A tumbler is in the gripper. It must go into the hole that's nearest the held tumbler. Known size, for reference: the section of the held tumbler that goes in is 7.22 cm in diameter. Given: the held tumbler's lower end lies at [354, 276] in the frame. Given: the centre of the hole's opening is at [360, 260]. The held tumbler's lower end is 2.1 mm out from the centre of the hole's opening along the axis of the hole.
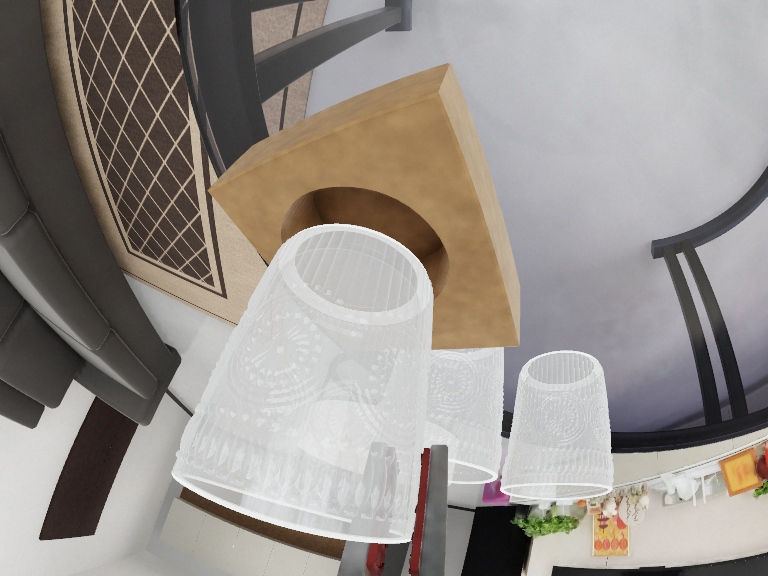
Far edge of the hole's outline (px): [342, 304]
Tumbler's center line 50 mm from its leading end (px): [323, 385]
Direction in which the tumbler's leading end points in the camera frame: [0.18, -0.79, 0.58]
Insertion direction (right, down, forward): [0.25, -0.75, 0.61]
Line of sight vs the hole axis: 50°
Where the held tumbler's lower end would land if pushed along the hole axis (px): [356, 272]
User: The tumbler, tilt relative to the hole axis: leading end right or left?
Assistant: Left
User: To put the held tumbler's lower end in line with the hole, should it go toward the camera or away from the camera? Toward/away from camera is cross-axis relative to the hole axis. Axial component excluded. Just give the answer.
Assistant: Toward
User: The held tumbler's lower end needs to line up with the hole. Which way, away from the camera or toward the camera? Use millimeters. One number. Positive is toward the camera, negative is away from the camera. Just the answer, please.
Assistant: 8.9
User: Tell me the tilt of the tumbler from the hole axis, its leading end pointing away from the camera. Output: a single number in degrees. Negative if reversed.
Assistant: -1
